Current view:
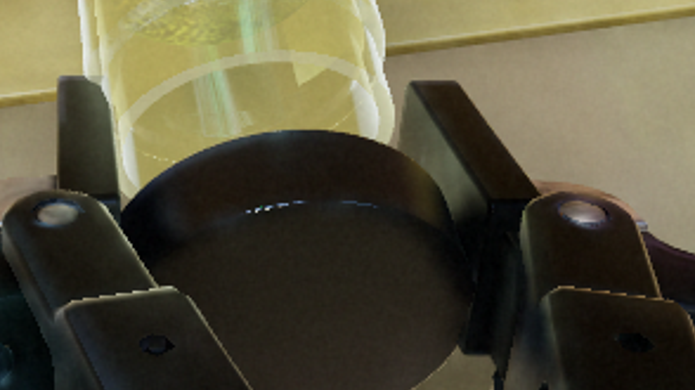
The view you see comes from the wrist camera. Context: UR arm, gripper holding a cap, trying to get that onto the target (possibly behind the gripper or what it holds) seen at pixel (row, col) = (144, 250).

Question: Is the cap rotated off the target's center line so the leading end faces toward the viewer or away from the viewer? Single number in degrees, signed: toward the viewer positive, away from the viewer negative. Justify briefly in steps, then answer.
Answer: If it were straight, the cap would be seen about 61° from end-on
It's seen about 50° from end-on
Its rear end leans 61 - 50 = 11° toward the viewer, so its leading end points away from the viewer
So: -11
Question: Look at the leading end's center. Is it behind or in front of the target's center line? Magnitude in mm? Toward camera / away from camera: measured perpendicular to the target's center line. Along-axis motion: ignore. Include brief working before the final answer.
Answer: Leading end at (275, 255), target at (250, 144)
Gap along the axis ≈ 15.6 mm
Pushed straight on, it lands at (255, 156)
Its miss has a component of 12.1 px away from the viewer
Scale that way ≈ 4.21 px/mm
Offset = 12.1 / 4.21 = 2.9 mm
So: behind, 2.9 mm
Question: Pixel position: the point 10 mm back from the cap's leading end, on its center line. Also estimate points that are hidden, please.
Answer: (289, 318)
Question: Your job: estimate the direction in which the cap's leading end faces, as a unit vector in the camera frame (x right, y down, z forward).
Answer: [-0.06, -0.67, 0.74]
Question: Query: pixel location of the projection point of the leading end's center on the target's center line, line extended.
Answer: (271, 245)
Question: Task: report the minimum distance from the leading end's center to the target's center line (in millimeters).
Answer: 2.9 mm
